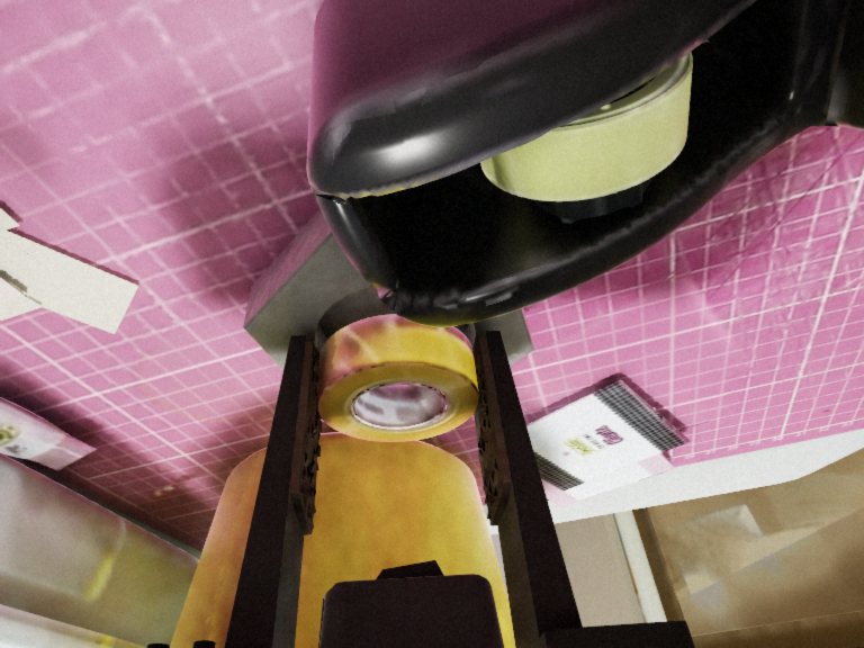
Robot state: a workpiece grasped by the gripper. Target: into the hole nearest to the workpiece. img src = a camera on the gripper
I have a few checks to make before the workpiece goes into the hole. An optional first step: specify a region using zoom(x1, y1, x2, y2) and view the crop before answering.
zoom(280, 190, 570, 480)
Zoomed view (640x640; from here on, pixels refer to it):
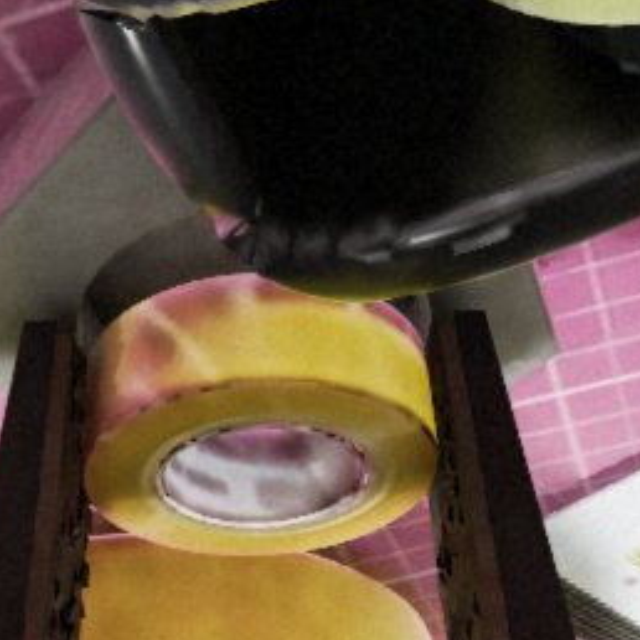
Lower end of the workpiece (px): (258, 374)
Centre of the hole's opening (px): (256, 332)
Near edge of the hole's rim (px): (251, 207)
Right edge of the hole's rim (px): (430, 325)
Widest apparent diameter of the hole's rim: 353 px
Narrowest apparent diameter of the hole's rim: 226 px
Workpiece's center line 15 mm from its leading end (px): (262, 473)
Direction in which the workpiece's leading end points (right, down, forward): [-0.07, -0.80, 0.59]
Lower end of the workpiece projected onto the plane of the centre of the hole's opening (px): (256, 343)
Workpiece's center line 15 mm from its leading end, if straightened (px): (261, 468)

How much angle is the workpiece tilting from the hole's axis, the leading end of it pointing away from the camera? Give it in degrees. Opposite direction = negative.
-5

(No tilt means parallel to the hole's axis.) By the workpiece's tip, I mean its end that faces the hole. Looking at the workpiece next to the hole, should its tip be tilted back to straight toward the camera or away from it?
Its tip should be tilted back away from the camera.

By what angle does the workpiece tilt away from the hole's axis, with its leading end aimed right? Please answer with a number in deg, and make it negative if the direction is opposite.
0

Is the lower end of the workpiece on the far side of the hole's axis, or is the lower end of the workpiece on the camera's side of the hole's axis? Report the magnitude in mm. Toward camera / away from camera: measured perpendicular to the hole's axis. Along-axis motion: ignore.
Far side, 2.3 mm
